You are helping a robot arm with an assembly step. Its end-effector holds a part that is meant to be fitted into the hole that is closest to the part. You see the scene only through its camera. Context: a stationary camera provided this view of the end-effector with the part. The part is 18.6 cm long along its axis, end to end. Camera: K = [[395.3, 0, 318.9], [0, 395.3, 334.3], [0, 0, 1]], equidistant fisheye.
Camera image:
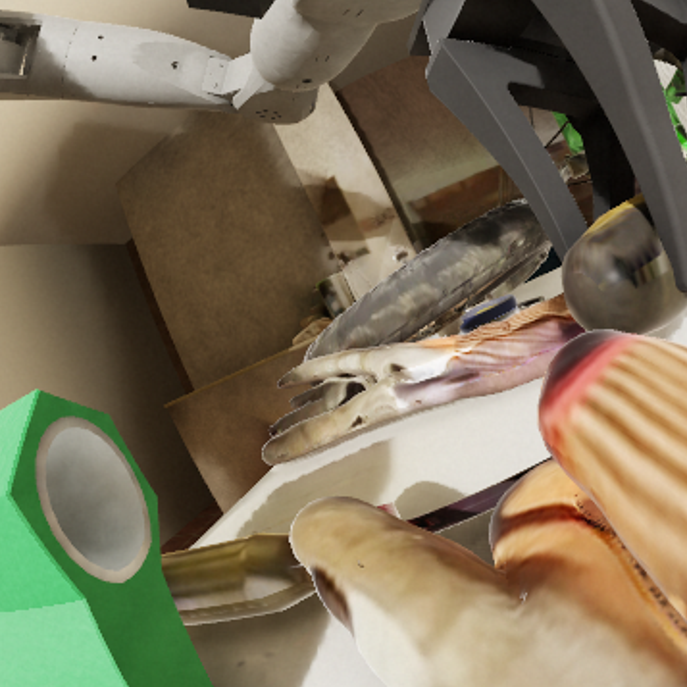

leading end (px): (581, 304)
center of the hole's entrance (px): (99, 497)
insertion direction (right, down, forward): [-0.91, 0.42, -0.04]
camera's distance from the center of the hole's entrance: 8.3 cm
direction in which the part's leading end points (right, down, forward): [-0.91, 0.42, -0.06]
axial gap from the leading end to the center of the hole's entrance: 99 mm
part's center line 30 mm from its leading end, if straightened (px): (660, 254)
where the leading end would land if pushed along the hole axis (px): (100, 527)
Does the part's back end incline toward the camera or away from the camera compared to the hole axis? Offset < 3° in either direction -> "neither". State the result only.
neither
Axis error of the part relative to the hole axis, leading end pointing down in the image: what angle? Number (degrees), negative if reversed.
0
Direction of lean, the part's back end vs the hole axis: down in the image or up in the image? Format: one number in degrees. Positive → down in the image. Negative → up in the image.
0
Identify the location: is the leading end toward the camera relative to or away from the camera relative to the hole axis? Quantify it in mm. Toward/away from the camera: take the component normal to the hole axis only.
toward, 4 mm
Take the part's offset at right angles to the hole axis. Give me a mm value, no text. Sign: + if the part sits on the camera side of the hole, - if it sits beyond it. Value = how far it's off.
4
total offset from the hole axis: 7 mm
